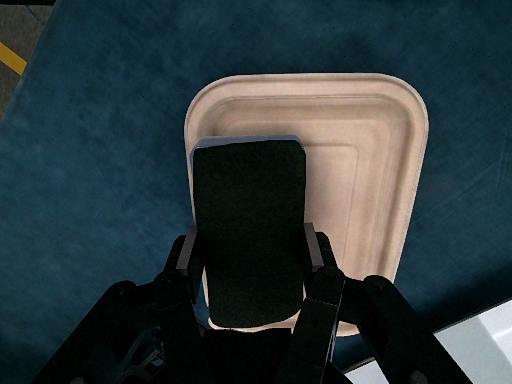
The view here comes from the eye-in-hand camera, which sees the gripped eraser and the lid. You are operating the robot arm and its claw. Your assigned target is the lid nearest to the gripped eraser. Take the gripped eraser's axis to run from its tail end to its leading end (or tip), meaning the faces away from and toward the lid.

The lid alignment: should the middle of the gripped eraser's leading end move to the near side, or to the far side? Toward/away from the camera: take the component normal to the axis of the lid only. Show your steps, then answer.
Leading end at [251, 223], lid at [298, 237]
Gap along the axis ≈ 1.7 mm
Pushed straight on, it lands at [252, 222]
Its miss has a component of 13.8 px to the near side
Scale that way ≈ 1.4 px/mm
Offset = 13.8 / 1.4 = 9.9 mm
Answer: Far side

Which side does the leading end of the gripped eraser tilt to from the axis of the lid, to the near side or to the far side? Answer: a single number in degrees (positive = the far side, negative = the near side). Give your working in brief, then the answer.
If it were straight, the gripped eraser would be seen about 34° from end-on
It's seen about 34° from end-on
Its tail end leans 34 - 34 = 0°
Answer: 0

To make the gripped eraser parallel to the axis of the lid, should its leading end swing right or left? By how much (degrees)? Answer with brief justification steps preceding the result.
Leading end at [251, 223]
20 mm back along its center line: [251, 245]
If it were straight, that would be at [249, 245]
The difference has a component of 2.1 px right
At about 1.9 px/mm, that's 2.1 / 1.9 = 1.1 mm
Its tail end leans asin(1.1 / 20) = 3° that way, so its leading end points left
Answer: 3° right

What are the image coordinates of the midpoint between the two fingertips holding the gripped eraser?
[251, 241]
